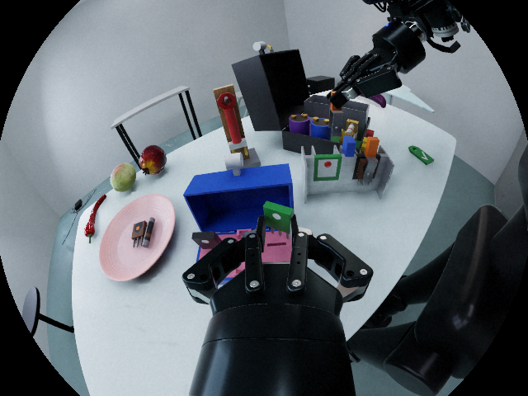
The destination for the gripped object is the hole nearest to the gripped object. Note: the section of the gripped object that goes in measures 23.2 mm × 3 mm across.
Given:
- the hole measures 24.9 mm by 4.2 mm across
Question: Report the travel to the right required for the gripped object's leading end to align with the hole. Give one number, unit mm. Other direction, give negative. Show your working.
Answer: Lower end at [280, 236], hole at [276, 244]
Gap along the axis ≈ 16.5 mm
Pushed straight in, it lands at [281, 242]
Its miss has a component of 4.9 px to the right
Scale that way ≈ 0.77 px/mm
Offset = 4.9 / 0.77 = 6.4 mm
So: -6.4
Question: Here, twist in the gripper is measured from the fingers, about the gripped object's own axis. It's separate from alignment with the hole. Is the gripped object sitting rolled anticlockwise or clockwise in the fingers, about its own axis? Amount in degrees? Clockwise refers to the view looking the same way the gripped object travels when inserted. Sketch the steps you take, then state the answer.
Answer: Across its lower end, its midline runs from [272, 233] to [288, 239]
Square in the fingers, that would run from [271, 236] to [289, 235]
So it's rolled about 26° clockwise
So: 26 deg clockwise
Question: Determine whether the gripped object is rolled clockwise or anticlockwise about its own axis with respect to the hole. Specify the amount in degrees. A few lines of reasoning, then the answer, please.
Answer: Across its lower end, its midline runs from [272, 233] to [288, 239]
Matched to the hole, that would run from [271, 236] to [289, 235]
So it's rolled about 27° clockwise
So: 27 deg clockwise
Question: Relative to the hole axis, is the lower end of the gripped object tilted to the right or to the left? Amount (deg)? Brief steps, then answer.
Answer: Lower end at [280, 236]
50 mm back along its center line: [278, 210]
If it were straight, that would be at [276, 210]
The difference has a component of 1.4 px to the right
At about 0.99 px/mm, that's 1.4 / 0.99 = 1.4 mm
Its top leans asin(1.4 / 50) = 2° that way, so its lower end points to the left
So: 2 deg left
